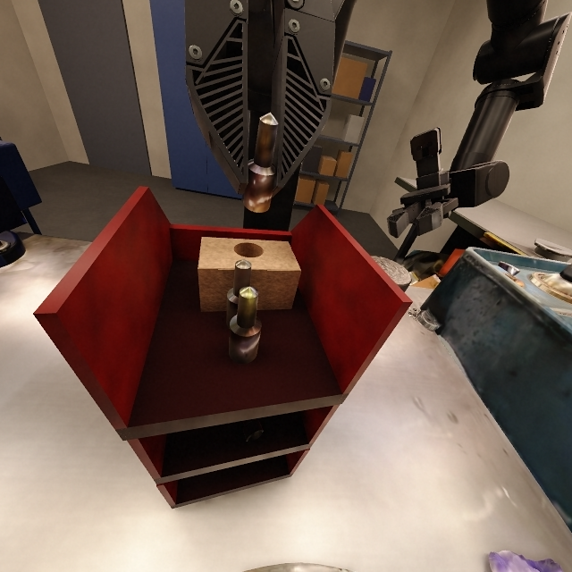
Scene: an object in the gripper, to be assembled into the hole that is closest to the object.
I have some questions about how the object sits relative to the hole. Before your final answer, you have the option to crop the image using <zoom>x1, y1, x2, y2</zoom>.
<zoom>90, 70, 320, 300</zoom>
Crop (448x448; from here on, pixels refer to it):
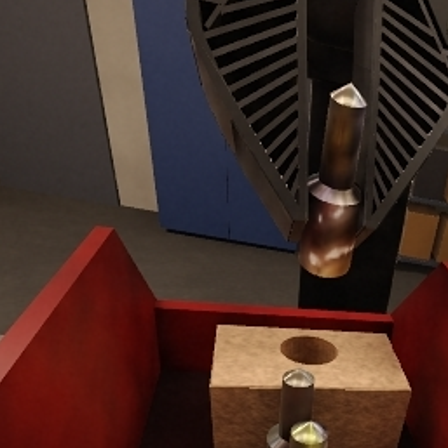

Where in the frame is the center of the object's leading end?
[324, 260]

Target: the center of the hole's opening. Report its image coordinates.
[309, 349]

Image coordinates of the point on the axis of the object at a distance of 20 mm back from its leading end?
[334, 194]

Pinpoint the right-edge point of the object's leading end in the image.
[349, 265]

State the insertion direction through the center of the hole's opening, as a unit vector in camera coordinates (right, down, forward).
[-0.17, 0.78, 0.61]

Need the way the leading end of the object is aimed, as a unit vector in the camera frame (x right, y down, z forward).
[-0.23, 0.57, 0.79]

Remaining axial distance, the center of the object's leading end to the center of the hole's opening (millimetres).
27.4 mm

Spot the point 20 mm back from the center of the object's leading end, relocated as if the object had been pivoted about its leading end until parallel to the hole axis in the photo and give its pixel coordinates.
[331, 186]

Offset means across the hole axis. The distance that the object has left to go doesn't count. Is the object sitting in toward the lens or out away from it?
out

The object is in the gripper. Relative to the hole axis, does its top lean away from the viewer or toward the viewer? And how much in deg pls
Toward, 16.2°

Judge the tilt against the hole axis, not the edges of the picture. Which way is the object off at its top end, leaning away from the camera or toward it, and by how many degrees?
Toward the camera, 16.2°
